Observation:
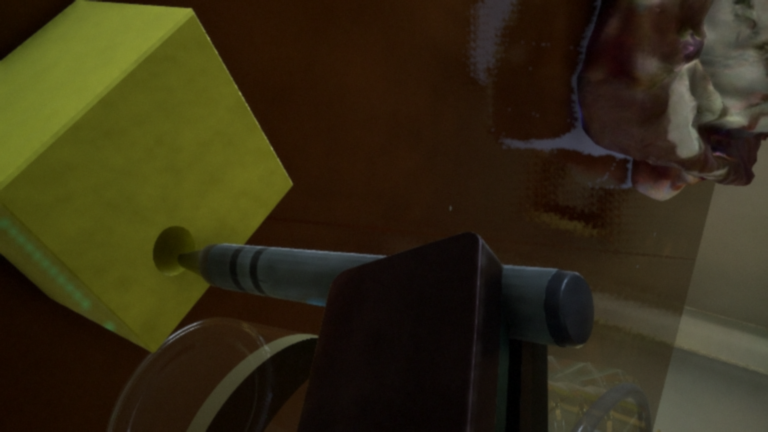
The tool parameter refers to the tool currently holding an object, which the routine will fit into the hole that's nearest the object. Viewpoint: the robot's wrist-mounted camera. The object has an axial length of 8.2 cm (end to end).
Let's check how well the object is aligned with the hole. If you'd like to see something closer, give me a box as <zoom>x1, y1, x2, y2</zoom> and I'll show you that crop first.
<zoom>80, 140, 280, 340</zoom>
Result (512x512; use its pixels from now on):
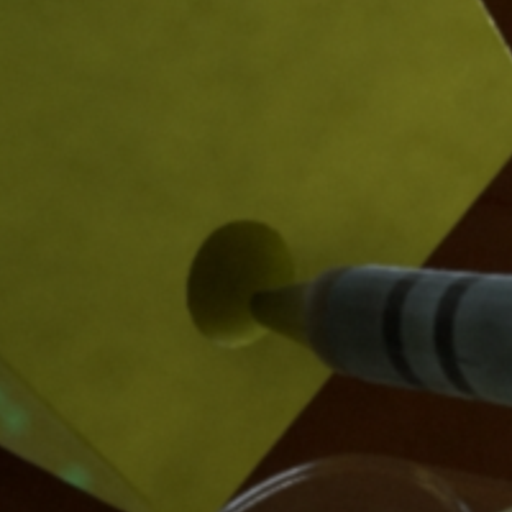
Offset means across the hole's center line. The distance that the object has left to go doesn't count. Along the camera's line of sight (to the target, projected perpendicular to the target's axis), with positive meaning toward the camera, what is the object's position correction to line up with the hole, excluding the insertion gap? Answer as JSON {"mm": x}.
{"mm": 1.4}
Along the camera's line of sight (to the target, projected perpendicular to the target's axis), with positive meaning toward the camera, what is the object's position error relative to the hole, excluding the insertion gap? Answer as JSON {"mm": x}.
{"mm": -1.4}
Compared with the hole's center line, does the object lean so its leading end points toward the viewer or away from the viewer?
Away
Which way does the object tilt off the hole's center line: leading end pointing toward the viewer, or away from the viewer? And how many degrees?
Away, 13 degrees
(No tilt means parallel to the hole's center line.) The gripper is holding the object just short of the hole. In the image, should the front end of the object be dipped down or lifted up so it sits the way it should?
up
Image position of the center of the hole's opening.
(242,282)
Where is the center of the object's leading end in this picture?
(262,307)
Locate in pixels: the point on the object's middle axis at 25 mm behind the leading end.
(465,329)
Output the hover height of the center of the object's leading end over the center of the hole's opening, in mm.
1.5 mm
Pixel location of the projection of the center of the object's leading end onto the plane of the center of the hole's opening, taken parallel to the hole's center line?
(249,302)
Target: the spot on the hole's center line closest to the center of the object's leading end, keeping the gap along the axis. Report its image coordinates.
(255,286)
